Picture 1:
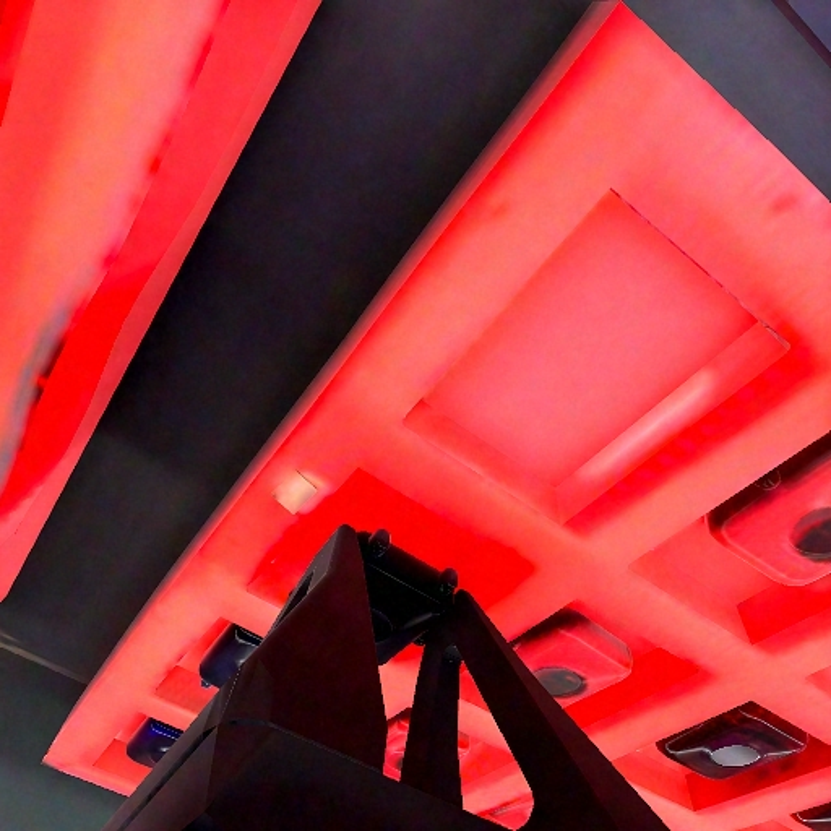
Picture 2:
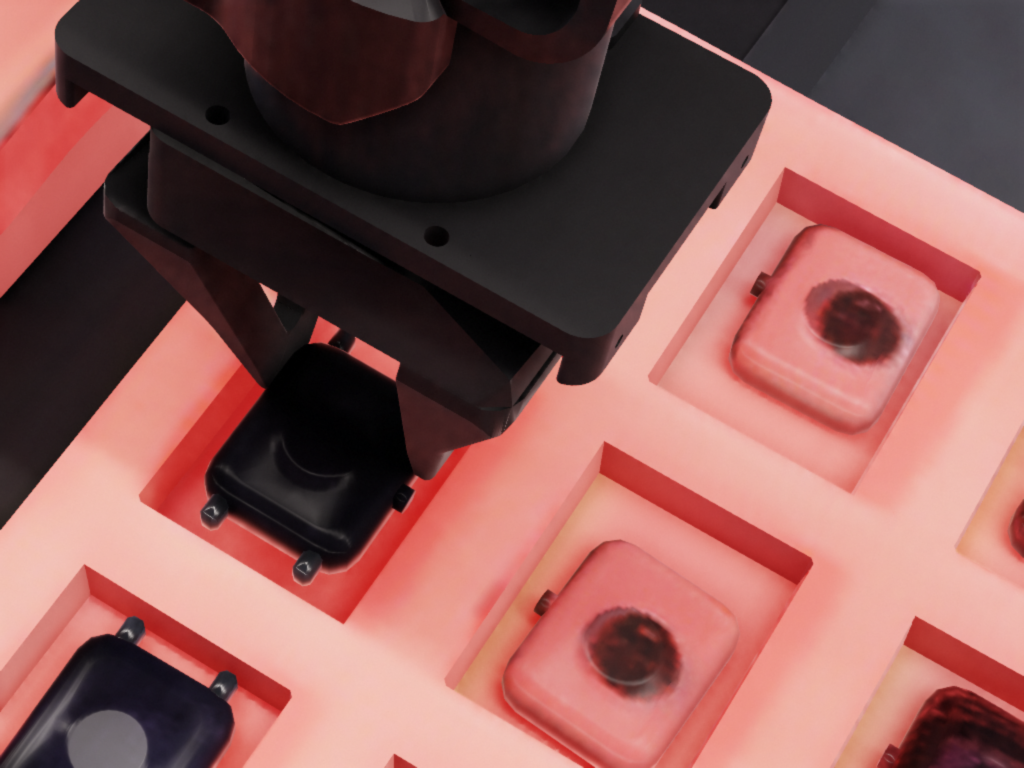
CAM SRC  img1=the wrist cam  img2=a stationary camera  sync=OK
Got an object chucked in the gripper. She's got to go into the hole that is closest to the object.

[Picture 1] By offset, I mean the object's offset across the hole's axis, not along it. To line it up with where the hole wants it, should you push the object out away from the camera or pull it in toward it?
Pull in
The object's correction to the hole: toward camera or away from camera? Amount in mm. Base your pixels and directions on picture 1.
Toward camera, 5 mm.
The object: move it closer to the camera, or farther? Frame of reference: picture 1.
Closer
